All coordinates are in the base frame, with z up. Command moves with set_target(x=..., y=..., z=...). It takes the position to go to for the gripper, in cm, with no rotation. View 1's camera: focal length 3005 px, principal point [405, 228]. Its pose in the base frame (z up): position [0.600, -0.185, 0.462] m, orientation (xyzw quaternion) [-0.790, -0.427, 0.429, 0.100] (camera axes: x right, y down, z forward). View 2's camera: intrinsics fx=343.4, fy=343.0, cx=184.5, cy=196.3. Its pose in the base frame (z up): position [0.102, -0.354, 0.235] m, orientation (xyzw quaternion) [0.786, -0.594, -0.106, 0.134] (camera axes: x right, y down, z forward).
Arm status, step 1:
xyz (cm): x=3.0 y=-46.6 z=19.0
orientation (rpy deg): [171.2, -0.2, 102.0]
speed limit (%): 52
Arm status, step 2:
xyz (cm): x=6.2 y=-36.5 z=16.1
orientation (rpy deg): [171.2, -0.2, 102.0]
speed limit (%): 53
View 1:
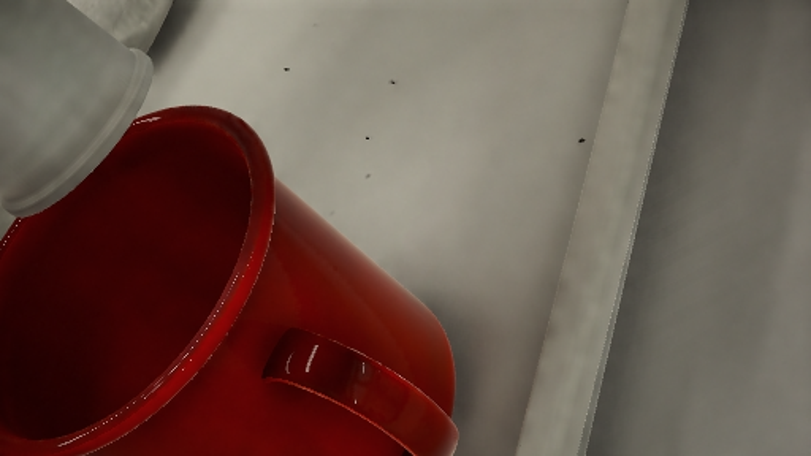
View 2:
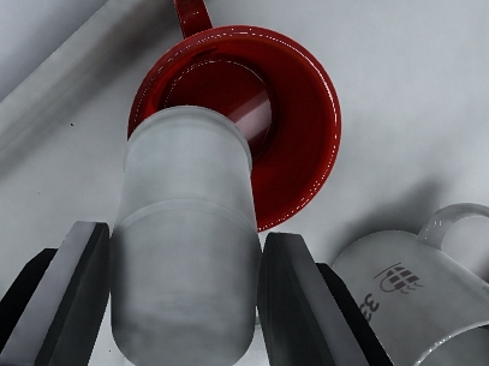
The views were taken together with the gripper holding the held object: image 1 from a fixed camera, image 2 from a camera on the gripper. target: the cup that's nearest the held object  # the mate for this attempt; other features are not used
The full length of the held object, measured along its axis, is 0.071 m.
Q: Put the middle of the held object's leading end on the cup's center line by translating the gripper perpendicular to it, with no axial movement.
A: set_target(x=7.1, y=-38.4, z=16.1)
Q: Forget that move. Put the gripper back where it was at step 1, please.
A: set_target(x=3.0, y=-46.6, z=19.0)
